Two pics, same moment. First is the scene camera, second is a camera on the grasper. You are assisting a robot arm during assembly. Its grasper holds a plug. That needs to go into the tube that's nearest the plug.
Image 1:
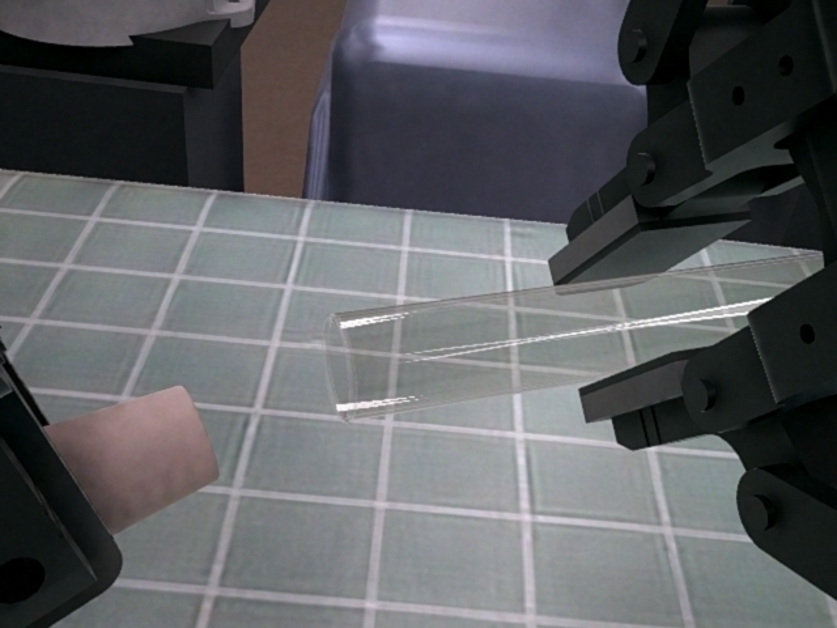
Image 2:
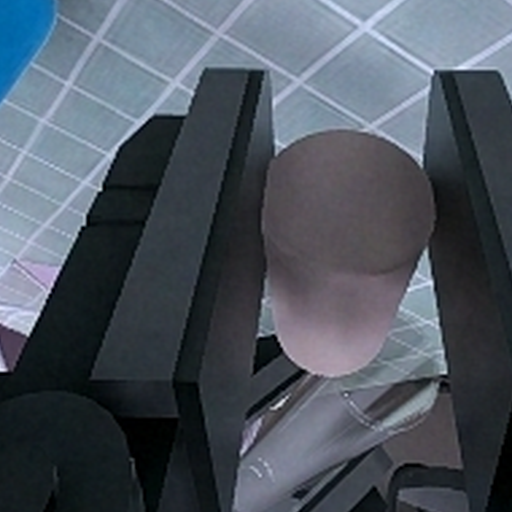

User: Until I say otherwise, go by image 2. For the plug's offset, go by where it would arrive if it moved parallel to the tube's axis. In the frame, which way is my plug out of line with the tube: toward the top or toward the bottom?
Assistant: bottom

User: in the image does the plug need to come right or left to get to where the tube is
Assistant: right

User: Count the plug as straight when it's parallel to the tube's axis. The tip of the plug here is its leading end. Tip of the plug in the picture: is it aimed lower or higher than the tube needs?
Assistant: lower

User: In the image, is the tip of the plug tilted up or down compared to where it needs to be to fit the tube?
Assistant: down

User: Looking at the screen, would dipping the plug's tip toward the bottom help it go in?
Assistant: No

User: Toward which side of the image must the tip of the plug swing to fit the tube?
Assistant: Left

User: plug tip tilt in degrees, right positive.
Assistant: 8
